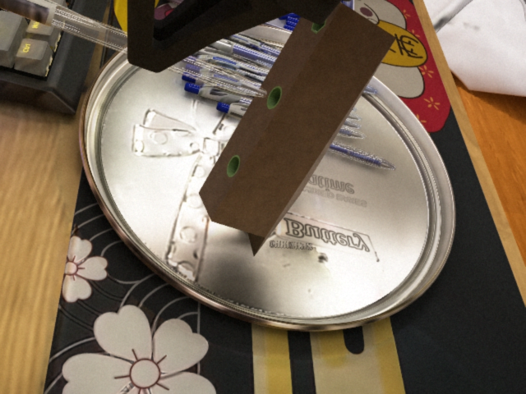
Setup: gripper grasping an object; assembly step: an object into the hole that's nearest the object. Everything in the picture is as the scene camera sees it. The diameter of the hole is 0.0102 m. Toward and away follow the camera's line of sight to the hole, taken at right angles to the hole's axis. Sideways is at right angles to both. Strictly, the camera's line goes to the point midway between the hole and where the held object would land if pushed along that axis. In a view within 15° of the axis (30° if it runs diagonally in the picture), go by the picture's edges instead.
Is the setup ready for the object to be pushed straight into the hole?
Not yet. Swing the object's back end 4° up in the image, pivoting on its leading end. Move the object 2 mm farther from the camera. Then guide it straight in.
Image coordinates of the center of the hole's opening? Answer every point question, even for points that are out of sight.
(274, 97)
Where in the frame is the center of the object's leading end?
(265, 94)
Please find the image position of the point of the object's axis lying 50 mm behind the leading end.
(170, 59)
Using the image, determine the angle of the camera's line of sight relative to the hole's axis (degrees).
61°
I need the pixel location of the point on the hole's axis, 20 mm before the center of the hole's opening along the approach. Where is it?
(241, 81)
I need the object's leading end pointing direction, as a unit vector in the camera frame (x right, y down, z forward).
[0.83, 0.21, 0.51]
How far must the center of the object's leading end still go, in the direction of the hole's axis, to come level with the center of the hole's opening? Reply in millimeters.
7 mm
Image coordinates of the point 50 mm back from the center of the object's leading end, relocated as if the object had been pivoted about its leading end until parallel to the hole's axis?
(173, 50)
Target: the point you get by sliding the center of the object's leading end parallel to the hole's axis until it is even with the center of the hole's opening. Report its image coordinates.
(276, 99)
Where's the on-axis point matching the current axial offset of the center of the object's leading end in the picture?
(263, 92)
